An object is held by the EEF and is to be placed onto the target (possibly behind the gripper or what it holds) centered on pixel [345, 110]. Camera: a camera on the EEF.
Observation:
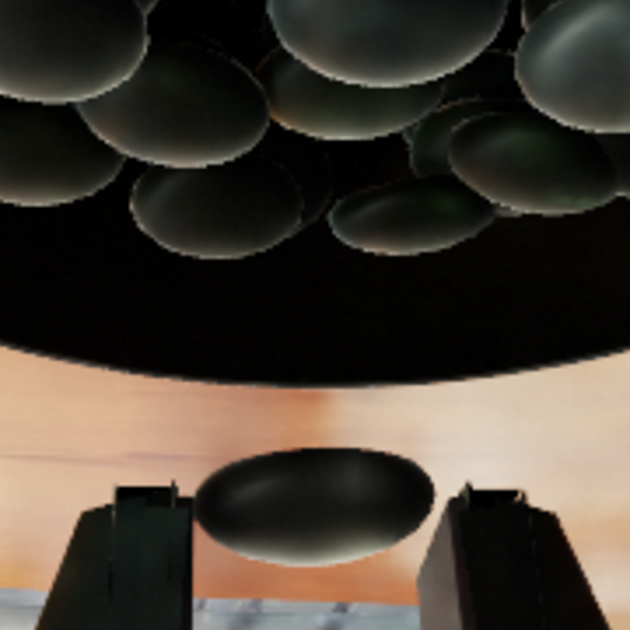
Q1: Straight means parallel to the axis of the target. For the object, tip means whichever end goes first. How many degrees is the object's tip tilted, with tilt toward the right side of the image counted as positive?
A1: -3.8°
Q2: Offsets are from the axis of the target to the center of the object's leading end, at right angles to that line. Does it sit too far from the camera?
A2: No.
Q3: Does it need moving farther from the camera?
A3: Yes.
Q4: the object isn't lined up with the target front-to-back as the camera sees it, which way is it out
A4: forward, toward the camera
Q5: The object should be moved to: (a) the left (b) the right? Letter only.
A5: b
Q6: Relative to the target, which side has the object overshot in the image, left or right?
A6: Left
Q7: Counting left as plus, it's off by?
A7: 3.1 mm
